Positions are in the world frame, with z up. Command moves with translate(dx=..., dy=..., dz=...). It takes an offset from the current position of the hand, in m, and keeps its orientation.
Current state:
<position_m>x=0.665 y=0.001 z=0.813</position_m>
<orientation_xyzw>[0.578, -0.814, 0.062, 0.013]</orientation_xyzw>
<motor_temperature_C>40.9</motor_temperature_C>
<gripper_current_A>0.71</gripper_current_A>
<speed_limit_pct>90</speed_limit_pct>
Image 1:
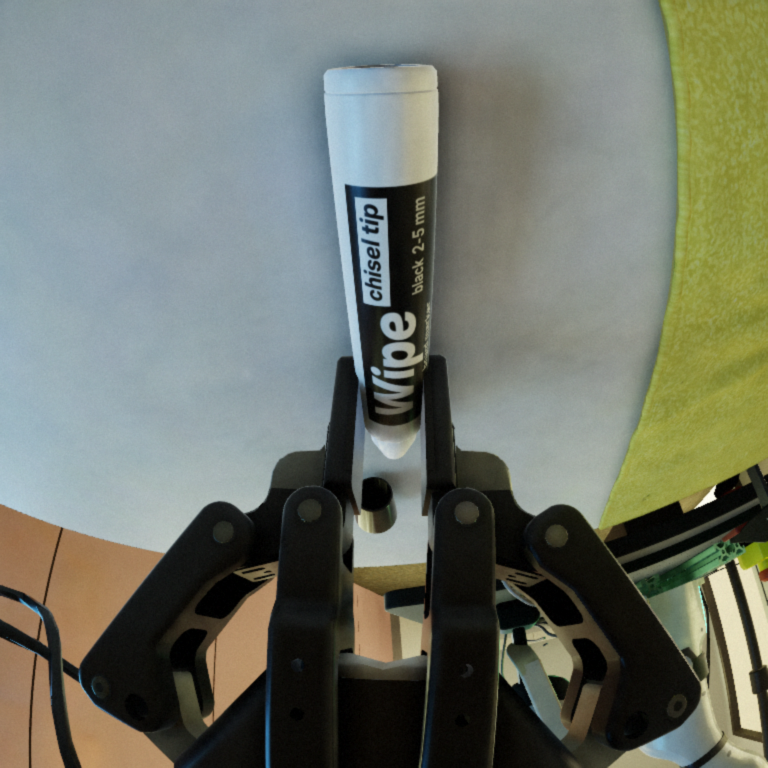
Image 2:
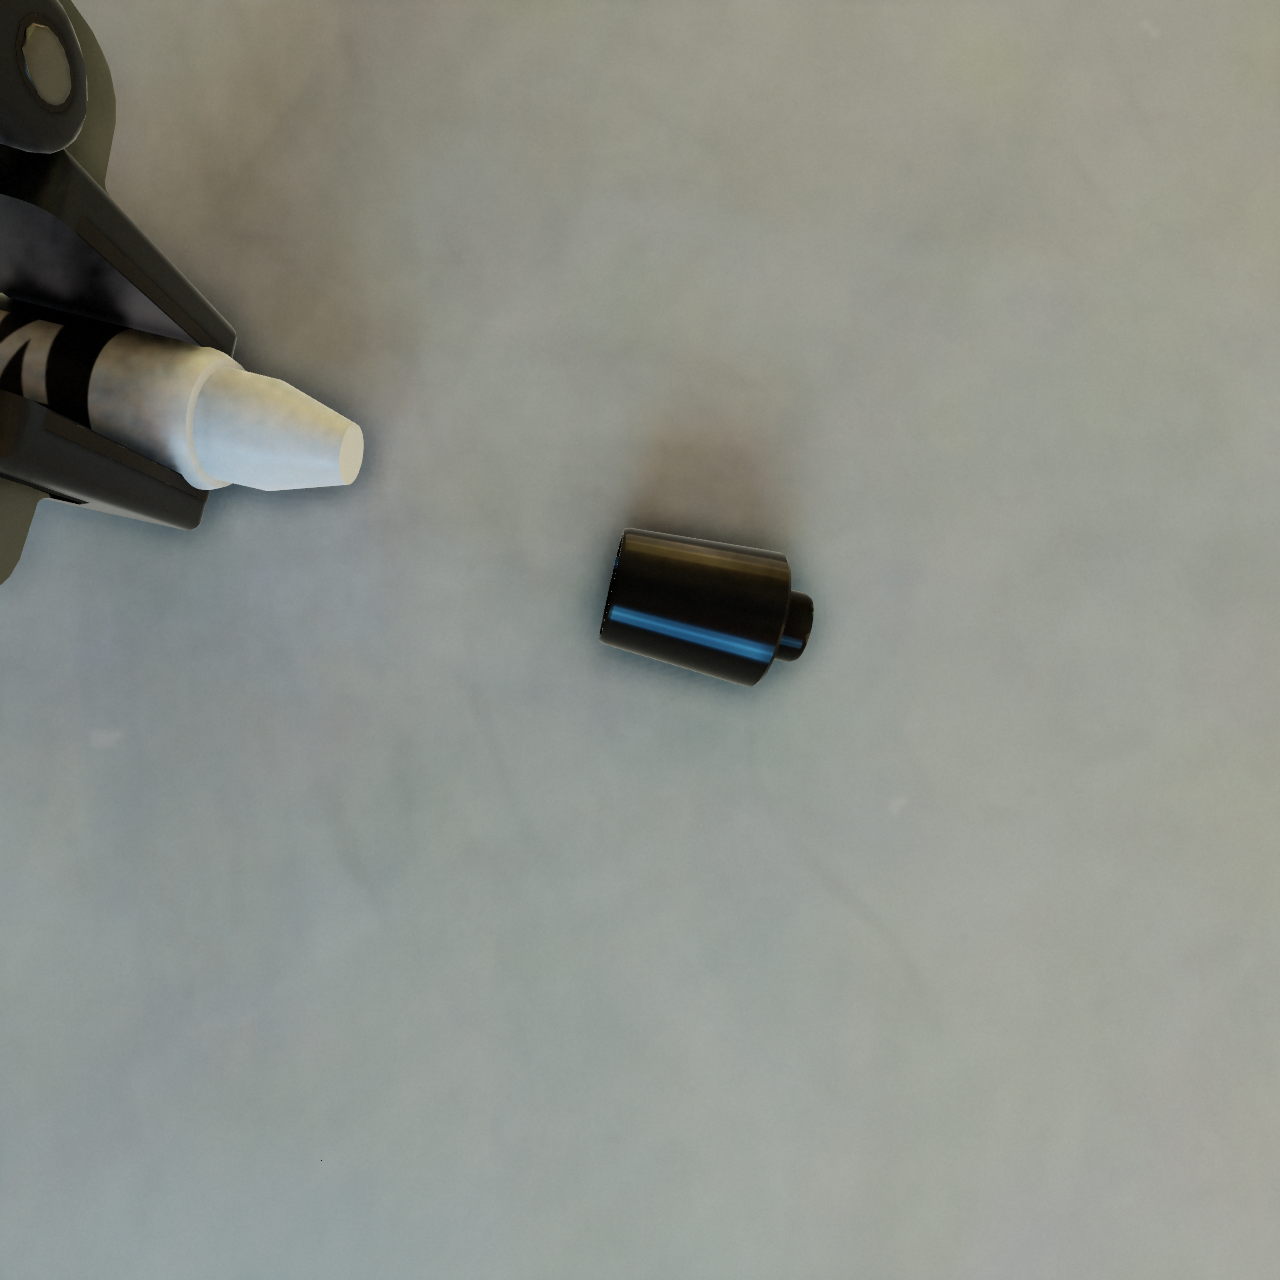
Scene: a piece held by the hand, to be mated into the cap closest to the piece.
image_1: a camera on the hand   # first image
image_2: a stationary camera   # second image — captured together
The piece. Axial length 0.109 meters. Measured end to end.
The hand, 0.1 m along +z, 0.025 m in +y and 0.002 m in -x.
translate(dx=-0.002, dy=0.025, dz=0.100)
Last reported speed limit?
90%
